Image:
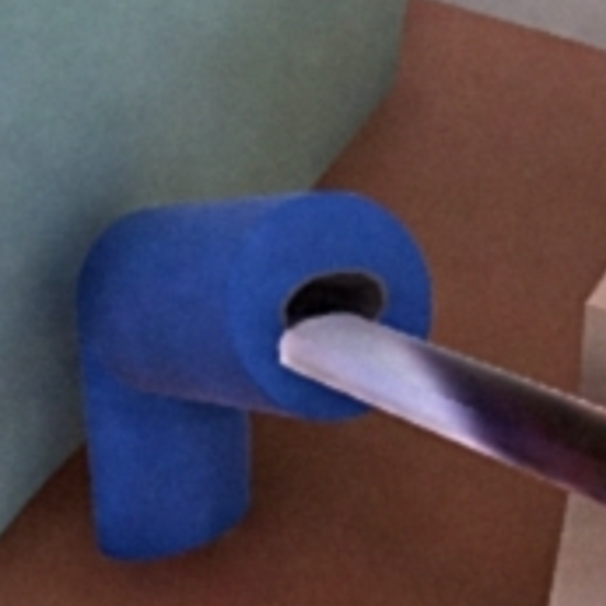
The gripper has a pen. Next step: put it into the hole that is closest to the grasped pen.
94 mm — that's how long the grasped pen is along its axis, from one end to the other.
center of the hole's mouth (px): (334, 306)
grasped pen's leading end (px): (308, 335)
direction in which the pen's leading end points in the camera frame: [-0.68, -0.25, 0.69]
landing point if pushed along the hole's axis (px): (301, 335)
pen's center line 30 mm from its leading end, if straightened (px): (499, 350)
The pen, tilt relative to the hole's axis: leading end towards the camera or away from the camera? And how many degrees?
towards, 11°
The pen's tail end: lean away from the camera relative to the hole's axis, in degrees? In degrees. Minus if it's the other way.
11
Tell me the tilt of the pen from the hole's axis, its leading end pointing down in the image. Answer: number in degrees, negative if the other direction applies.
-10
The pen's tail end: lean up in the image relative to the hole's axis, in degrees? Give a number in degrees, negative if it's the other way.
-10
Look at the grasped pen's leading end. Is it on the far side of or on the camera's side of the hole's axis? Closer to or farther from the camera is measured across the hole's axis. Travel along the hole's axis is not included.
camera's side
